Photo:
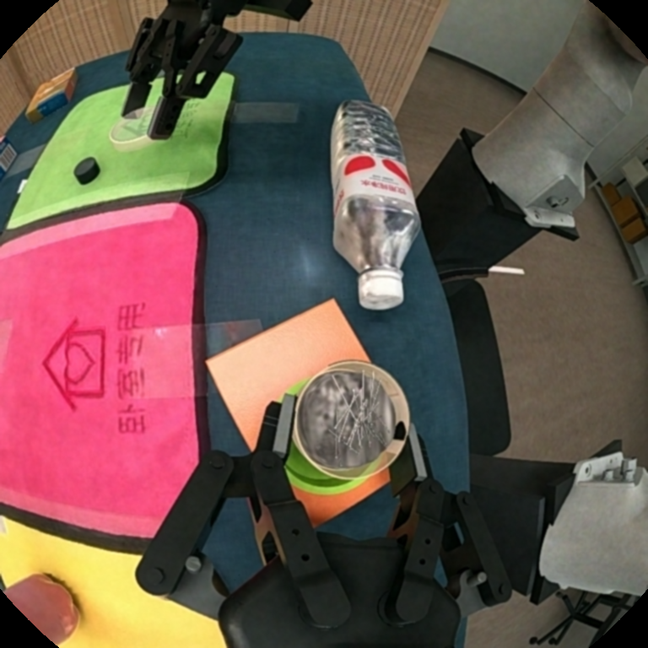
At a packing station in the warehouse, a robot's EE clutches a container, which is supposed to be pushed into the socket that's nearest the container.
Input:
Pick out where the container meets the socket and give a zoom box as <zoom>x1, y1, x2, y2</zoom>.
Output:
<zoom>150, 310, 410, 570</zoom>
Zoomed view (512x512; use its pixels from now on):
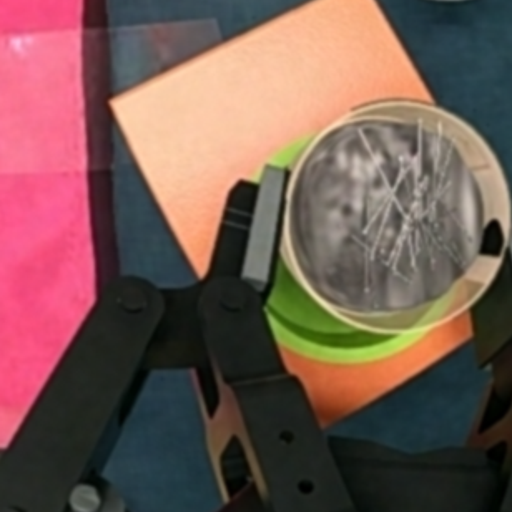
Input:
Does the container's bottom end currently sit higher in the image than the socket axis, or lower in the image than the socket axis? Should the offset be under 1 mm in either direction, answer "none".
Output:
Higher
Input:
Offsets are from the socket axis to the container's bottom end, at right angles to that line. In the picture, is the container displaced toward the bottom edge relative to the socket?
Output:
No
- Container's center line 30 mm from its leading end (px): (411,217)
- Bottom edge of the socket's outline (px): (353,348)
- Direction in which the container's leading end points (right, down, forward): [-0.21, 0.30, 0.93]
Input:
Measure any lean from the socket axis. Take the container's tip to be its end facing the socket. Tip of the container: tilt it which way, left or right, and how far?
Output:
2° to the right
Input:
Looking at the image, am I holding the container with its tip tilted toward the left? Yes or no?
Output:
Yes
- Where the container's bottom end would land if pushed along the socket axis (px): (373,215)
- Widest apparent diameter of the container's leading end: 200 px
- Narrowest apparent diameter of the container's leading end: 196 px
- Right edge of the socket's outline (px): (453,243)
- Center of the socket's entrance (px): (353,247)
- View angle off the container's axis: 16 degrees
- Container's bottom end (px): (377,216)
